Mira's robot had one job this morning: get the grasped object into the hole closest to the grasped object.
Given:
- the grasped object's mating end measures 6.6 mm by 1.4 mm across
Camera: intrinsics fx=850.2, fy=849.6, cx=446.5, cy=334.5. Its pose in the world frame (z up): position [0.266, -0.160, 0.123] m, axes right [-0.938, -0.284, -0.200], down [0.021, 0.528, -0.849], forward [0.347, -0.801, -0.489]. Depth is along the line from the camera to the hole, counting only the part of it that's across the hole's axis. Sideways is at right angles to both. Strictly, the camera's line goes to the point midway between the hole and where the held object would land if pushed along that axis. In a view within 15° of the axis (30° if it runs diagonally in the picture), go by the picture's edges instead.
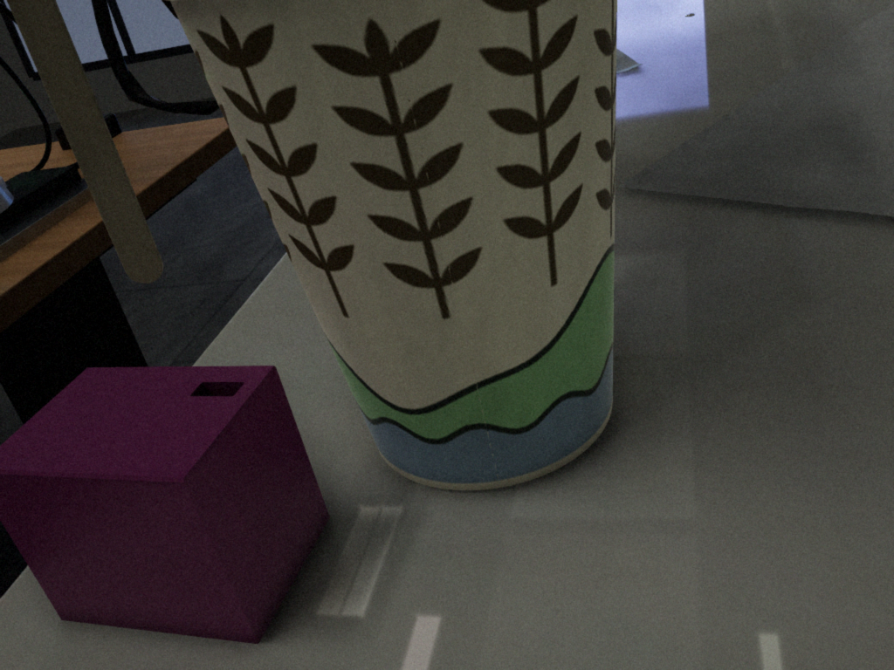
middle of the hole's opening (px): (217, 389)
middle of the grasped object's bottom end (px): (150, 281)
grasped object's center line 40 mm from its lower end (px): (55, 59)
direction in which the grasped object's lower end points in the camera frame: [0.20, 0.85, 0.49]
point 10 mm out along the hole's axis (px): (199, 346)
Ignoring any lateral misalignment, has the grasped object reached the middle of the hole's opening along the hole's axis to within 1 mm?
no
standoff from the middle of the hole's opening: 25.5 mm
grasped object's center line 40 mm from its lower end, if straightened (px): (56, 58)
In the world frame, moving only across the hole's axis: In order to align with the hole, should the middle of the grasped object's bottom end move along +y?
no
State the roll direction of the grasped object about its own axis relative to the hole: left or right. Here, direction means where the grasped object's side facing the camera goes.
right
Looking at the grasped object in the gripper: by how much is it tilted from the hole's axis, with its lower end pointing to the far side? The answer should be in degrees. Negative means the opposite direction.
0.2
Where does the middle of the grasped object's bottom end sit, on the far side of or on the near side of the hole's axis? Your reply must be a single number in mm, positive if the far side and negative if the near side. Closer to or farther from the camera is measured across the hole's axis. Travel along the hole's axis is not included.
-0.1
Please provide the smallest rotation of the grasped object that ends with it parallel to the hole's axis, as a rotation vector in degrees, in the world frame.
[0, 0, 0]
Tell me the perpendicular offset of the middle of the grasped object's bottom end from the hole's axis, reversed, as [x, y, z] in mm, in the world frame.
[-2.7, -2.5, 0.0]
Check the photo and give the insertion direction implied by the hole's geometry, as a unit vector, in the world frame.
[0.00, 0.00, -1.00]
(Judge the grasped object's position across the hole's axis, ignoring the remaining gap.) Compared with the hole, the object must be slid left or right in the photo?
Right
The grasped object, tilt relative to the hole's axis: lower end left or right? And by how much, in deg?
right, 0.2°
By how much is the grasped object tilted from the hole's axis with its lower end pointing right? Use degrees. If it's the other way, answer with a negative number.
0.2
